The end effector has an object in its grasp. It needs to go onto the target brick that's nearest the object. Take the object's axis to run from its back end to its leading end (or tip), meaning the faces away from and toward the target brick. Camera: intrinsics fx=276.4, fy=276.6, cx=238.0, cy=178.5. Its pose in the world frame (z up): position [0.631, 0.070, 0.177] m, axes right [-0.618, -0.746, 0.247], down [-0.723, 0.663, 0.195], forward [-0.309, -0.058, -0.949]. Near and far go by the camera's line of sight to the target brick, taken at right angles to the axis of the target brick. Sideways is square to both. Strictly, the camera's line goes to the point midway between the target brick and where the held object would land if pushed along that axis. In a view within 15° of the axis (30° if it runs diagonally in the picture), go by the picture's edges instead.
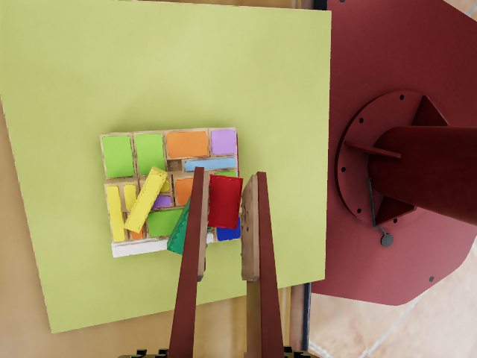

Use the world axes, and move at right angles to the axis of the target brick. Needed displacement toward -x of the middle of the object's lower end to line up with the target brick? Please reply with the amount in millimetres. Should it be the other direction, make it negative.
4.0

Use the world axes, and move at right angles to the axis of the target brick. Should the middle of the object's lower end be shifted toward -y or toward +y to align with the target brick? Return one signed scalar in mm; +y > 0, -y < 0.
20.2

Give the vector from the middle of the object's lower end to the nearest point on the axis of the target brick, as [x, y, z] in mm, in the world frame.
[-4.0, 20.2, 0.0]

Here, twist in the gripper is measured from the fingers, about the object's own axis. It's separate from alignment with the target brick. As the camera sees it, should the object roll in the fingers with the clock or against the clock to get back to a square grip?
against the clock

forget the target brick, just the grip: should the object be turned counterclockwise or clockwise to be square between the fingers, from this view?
counterclockwise

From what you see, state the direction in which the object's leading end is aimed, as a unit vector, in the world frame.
[-0.18, 0.01, -0.98]

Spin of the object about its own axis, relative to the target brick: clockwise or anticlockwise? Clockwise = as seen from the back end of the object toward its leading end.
anticlockwise

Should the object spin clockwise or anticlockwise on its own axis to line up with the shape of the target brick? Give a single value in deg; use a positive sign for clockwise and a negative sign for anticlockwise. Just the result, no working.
19

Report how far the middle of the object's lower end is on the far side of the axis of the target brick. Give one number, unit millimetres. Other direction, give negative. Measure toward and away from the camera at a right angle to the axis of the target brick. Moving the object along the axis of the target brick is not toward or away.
-10.1

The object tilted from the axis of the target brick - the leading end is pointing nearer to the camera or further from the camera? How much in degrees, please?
further, 10 deg

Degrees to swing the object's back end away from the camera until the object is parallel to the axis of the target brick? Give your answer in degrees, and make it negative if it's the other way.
10
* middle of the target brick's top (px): [195, 229]
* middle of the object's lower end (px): [221, 199]
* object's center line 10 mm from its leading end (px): [223, 202]
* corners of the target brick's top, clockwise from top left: [195, 197], [220, 208], [194, 259], [169, 250]
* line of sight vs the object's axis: 9 deg
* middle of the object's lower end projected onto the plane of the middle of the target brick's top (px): [219, 197]
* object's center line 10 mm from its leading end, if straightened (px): [225, 205]
